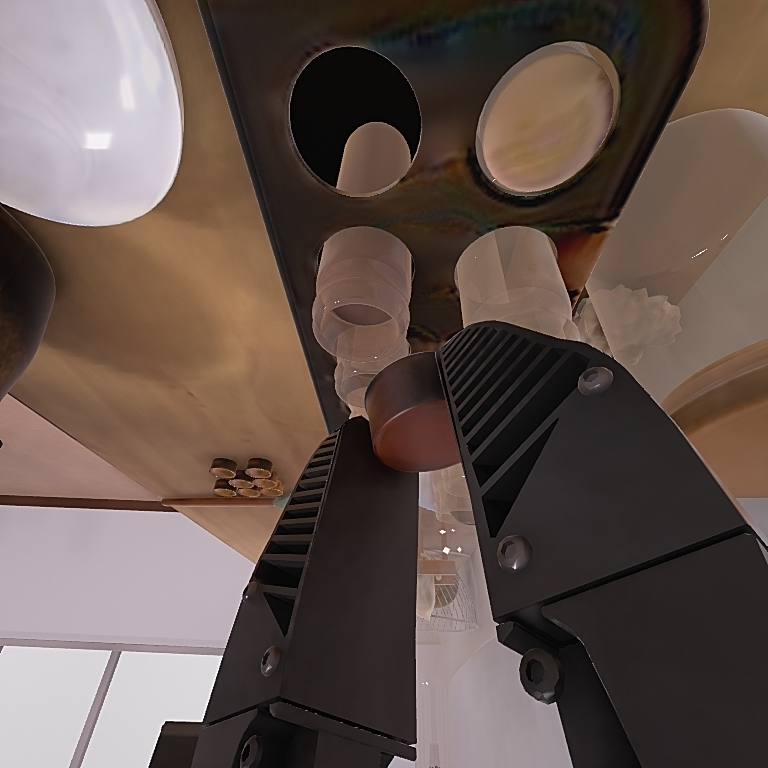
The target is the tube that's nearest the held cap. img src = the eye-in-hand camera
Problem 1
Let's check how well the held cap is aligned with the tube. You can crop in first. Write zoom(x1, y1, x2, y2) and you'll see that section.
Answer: zoom(230, 170, 580, 520)
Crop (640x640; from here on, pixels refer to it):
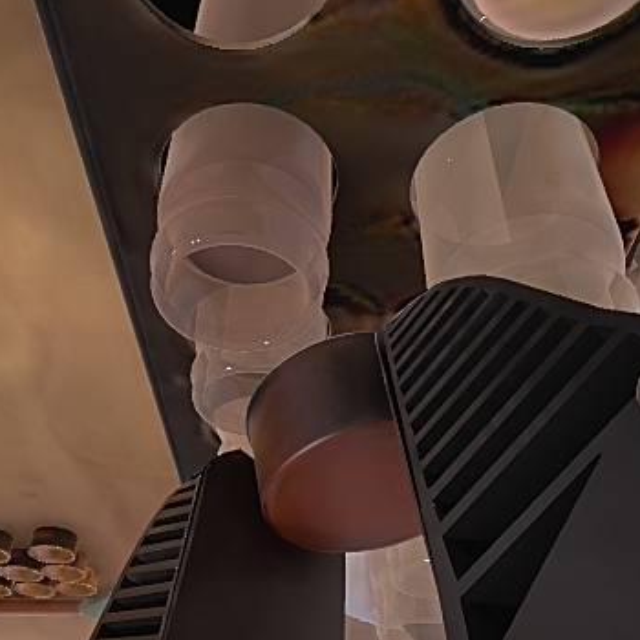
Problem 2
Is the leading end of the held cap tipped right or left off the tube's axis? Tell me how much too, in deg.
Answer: 10° left
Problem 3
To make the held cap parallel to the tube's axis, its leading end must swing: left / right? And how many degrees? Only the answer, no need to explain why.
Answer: 10° right
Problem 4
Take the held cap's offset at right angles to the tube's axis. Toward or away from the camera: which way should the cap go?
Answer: Toward the camera
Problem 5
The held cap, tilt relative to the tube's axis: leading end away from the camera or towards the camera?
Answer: away
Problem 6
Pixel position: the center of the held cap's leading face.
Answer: (351, 410)
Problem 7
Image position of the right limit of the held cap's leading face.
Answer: (454, 399)
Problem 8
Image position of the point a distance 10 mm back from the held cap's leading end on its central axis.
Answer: (367, 465)
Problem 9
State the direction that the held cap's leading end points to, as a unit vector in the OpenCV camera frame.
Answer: [-0.15, -0.72, 0.68]
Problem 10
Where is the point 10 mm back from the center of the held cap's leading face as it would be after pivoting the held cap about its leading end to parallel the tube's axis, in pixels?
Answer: (352, 471)
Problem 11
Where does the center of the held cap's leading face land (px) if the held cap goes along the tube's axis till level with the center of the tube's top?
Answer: (349, 328)
